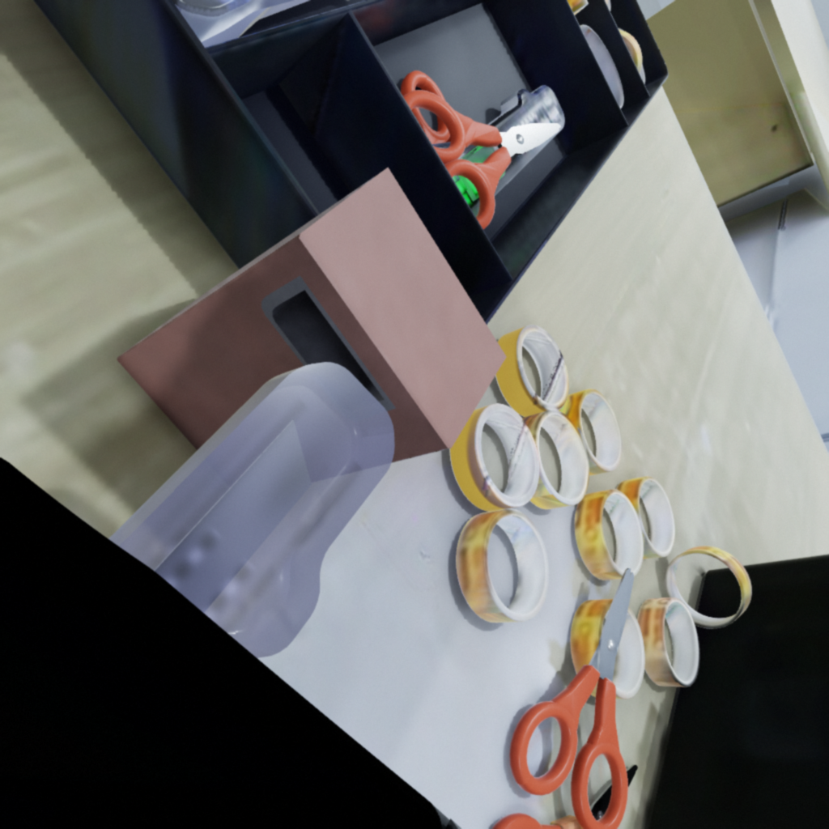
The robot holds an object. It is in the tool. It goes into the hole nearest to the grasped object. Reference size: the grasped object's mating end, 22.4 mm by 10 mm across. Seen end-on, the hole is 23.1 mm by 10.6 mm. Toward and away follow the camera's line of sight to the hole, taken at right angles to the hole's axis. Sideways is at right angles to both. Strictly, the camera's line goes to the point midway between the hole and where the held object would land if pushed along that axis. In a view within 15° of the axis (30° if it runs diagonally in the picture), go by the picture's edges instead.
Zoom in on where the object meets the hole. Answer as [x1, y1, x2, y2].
[140, 150, 620, 630]
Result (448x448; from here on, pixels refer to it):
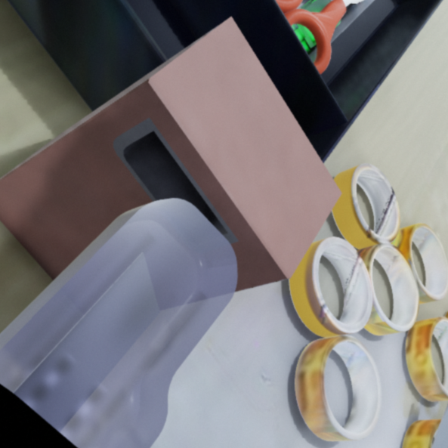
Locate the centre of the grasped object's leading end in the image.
[200, 230]
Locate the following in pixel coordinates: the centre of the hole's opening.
[173, 192]
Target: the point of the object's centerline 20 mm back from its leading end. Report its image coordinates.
[127, 314]
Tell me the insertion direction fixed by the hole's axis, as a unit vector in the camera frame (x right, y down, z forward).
[0.42, -0.60, 0.67]
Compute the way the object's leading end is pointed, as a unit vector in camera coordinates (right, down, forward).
[0.53, -0.68, 0.50]
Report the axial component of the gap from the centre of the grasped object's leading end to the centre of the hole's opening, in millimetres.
7 mm
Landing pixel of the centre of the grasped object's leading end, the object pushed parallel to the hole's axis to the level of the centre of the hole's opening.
[218, 209]
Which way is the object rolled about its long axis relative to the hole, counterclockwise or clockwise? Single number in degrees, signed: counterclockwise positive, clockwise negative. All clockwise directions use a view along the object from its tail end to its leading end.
1.3
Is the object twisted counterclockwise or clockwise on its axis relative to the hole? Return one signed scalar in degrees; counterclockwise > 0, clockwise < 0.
1.3
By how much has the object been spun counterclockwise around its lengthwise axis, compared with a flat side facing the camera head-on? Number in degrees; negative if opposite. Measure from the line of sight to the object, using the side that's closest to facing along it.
-18.5
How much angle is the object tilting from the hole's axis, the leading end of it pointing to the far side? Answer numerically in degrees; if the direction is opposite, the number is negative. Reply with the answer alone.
-12.6
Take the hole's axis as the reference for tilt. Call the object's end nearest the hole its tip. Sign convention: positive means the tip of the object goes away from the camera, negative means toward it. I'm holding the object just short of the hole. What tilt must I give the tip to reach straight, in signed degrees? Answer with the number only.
12.6
